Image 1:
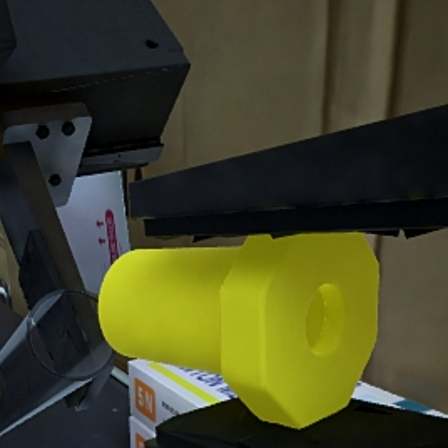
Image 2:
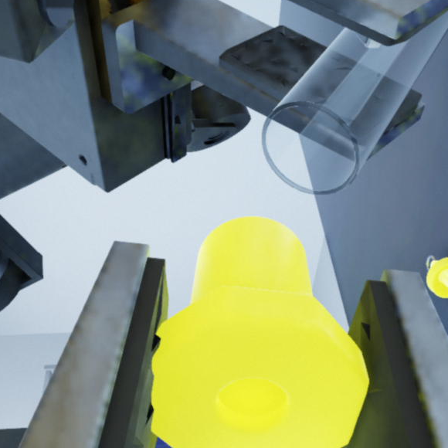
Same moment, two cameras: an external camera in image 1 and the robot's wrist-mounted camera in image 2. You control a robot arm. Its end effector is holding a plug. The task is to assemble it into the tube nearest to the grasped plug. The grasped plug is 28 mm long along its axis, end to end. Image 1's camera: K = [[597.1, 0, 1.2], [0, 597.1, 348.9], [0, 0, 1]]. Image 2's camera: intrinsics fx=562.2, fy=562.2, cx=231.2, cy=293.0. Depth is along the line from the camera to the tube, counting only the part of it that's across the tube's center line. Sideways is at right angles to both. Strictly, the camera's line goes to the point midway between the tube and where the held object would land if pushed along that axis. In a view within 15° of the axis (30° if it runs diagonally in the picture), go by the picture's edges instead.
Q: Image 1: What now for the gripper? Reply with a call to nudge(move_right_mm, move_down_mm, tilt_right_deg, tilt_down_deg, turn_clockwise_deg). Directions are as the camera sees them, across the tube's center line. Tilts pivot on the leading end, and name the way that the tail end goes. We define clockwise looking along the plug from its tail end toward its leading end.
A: nudge(-1.0, -3.2, -23, -19, 0)
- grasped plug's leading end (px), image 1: (136, 303)
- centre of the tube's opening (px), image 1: (73, 334)
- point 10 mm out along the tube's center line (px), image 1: (89, 318)
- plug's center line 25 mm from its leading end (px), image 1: (296, 317)
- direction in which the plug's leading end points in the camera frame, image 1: [-0.55, -0.13, 0.83]
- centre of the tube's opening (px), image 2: (308, 152)
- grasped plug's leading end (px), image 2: (251, 263)
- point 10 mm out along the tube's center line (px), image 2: (283, 184)
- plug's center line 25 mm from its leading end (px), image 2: (252, 383)
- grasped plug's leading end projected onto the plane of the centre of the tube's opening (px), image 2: (325, 158)
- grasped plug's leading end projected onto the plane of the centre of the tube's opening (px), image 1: (78, 350)
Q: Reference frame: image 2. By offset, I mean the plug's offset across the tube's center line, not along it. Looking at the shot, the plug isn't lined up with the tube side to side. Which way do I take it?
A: Left
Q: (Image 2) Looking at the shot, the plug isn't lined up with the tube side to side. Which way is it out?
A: Right
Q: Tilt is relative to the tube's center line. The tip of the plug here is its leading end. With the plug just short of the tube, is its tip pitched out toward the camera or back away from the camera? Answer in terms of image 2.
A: Back away from the camera
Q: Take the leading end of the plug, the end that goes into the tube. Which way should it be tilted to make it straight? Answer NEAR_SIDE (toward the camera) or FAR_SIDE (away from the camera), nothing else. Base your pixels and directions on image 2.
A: NEAR_SIDE
